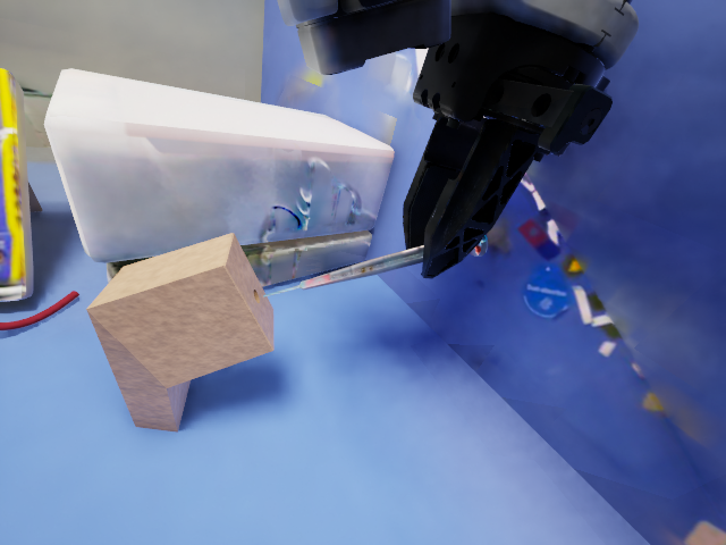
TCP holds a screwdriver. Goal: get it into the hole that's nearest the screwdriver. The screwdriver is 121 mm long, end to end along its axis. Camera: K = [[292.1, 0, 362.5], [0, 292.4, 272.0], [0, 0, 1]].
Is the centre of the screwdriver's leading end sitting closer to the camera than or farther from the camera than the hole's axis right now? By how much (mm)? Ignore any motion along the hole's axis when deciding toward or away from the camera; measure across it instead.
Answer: Farther, 10.1 mm
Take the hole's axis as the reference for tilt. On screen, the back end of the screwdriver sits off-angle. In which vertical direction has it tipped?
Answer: Down
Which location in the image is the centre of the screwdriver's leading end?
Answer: (263, 296)
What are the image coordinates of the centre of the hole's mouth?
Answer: (256, 296)
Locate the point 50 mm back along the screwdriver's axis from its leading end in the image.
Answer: (359, 270)
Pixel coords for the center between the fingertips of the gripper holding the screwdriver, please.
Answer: (418, 266)
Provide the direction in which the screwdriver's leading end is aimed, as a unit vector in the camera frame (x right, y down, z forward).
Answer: [-0.95, 0.26, -0.17]
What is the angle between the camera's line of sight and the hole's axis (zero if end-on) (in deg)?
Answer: 75°
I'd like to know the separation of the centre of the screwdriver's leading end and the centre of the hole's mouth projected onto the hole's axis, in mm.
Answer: 0.8 mm
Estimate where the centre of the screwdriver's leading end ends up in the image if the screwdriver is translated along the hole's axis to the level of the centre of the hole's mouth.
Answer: (262, 296)
